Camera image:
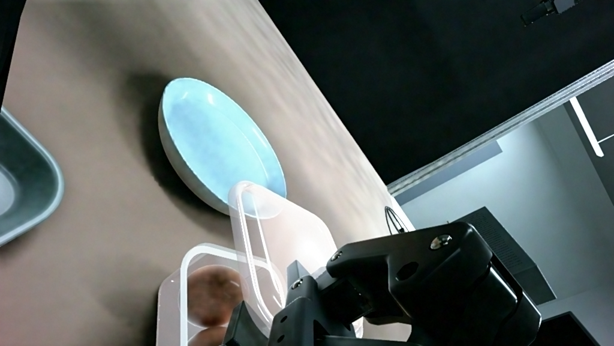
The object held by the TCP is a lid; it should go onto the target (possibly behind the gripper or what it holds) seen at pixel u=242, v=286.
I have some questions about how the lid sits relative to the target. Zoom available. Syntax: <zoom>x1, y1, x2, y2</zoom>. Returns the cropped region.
<zoom>160, 66, 440, 346</zoom>
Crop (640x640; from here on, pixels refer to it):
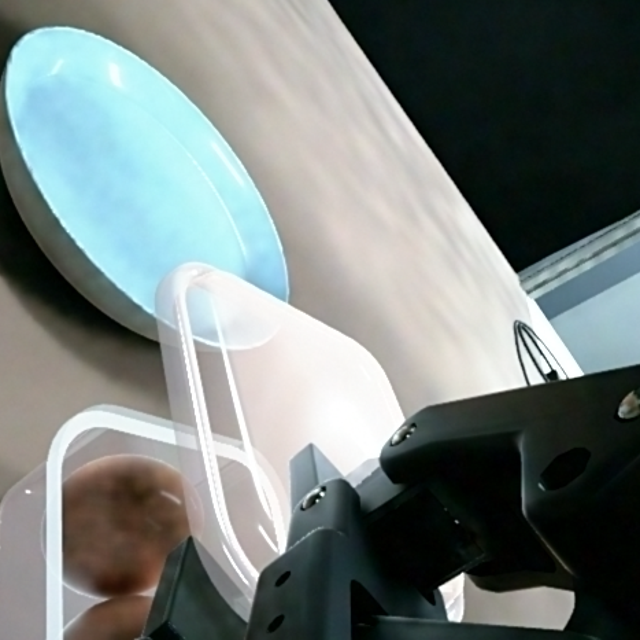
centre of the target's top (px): [189, 504]
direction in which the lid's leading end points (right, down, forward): [-0.75, 0.59, 0.29]
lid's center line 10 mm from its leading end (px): [336, 430]
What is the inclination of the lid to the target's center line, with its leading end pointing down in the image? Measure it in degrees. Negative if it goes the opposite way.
6
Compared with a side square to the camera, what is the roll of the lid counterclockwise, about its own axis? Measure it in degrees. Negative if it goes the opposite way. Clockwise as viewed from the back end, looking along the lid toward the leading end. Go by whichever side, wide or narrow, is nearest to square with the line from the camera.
-30
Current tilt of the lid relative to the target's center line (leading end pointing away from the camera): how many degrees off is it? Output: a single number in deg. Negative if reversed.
0
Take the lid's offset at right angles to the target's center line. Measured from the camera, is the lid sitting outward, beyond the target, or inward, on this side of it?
Outward
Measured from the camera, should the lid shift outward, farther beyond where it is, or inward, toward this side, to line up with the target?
Inward
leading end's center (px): [310, 448]
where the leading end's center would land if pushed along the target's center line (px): [205, 503]
